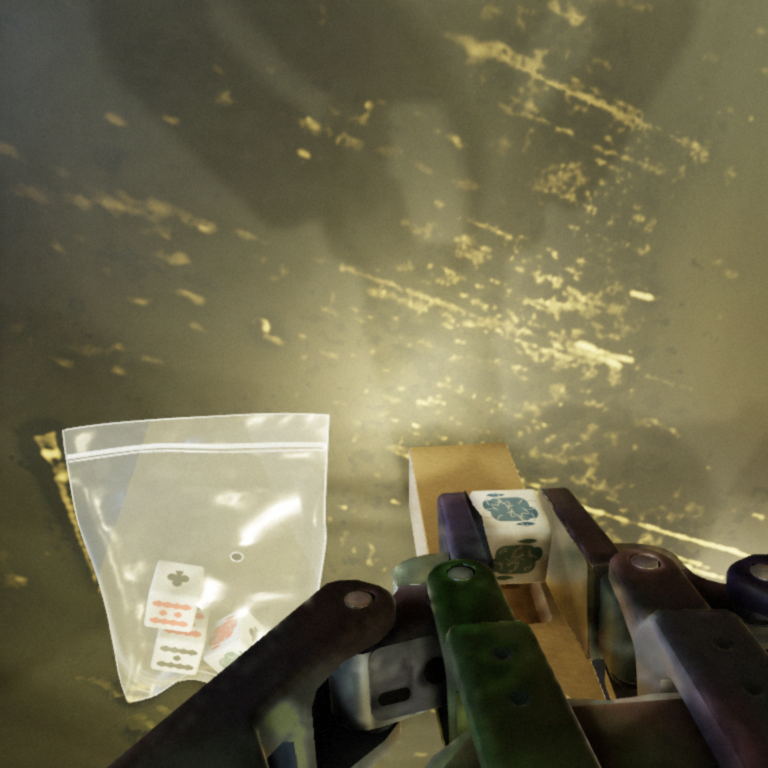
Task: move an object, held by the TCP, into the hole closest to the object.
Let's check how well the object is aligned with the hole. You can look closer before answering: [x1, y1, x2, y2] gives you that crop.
[460, 430, 650, 620]
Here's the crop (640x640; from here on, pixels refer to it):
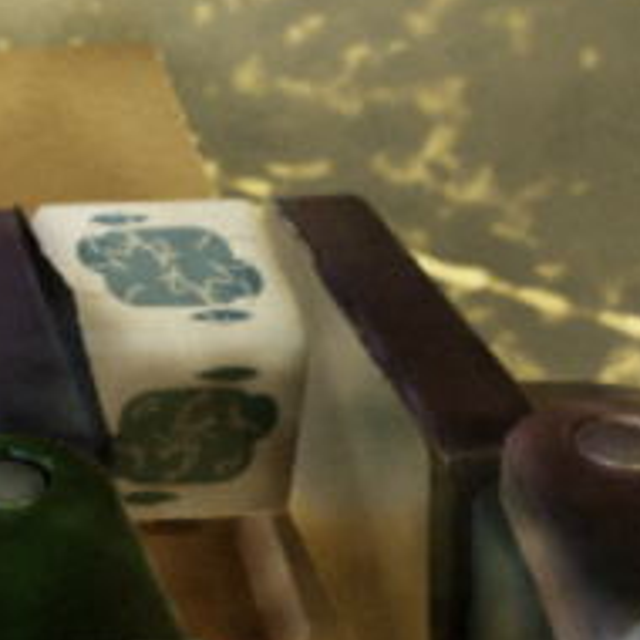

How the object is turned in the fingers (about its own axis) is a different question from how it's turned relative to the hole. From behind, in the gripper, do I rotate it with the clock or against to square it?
with

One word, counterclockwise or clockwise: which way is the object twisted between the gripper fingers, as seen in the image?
counterclockwise

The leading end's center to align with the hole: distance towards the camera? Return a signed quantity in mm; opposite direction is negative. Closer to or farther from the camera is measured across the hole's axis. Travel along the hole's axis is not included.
2

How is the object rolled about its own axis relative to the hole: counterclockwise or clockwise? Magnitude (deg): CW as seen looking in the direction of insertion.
1° counterclockwise

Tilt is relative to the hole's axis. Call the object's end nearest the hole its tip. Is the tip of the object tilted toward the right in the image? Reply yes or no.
no

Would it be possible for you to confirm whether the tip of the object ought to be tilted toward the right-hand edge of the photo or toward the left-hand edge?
It ought to be tilted toward the right-hand edge.
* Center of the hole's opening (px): (137, 546)
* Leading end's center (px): (149, 444)
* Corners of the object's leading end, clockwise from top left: (16, 373), (232, 364), (293, 521), (59, 531)
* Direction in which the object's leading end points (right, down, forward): [-0.02, 0.88, 0.47]
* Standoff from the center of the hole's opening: 8 mm
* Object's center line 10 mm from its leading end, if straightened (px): (159, 335)
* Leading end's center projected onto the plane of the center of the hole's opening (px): (142, 525)
